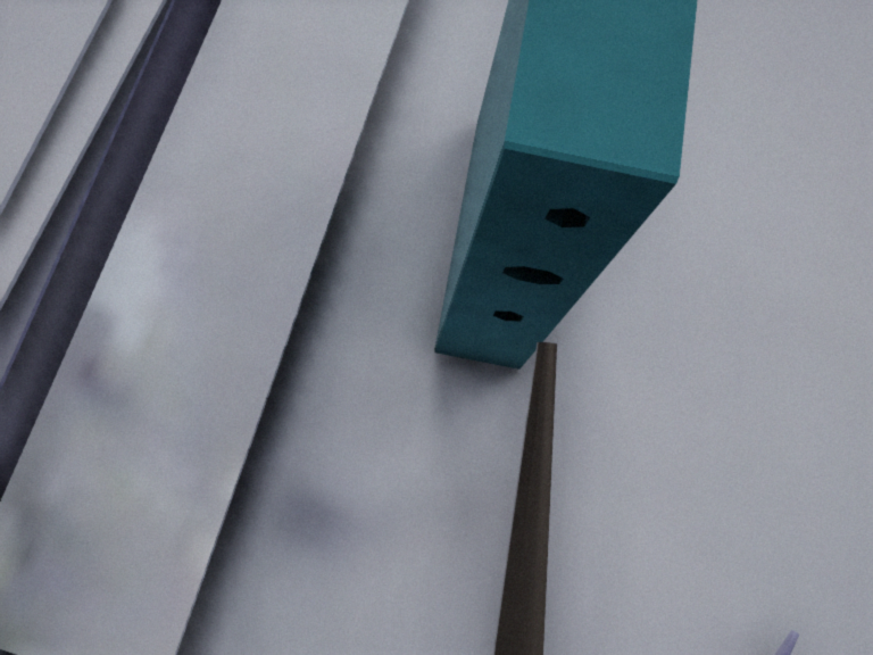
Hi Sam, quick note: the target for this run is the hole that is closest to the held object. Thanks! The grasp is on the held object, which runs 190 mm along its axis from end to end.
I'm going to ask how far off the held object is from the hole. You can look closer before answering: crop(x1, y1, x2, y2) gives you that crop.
crop(340, 190, 780, 630)
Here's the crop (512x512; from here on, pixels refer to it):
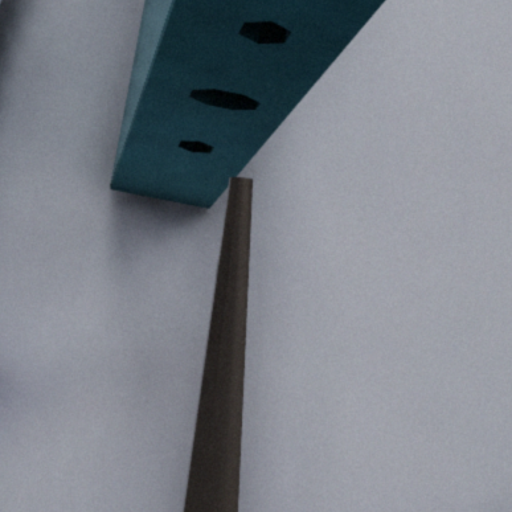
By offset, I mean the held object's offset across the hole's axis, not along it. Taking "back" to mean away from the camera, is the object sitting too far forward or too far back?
too far back
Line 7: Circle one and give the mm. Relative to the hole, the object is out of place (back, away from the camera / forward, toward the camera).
Back, away from the camera, 4.5 mm
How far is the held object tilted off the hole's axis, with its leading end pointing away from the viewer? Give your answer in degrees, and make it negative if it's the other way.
-12
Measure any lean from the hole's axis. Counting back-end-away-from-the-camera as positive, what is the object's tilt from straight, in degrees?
12 degrees
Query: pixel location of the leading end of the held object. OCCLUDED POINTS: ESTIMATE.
(241, 178)
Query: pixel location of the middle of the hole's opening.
(224, 99)
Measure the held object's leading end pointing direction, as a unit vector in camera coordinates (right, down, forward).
[0.10, -0.99, 0.08]
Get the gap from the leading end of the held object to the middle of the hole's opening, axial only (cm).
0.65 cm
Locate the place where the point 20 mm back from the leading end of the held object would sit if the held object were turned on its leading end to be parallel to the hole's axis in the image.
(212, 376)
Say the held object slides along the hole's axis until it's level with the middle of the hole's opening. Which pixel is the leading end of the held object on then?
(249, 119)
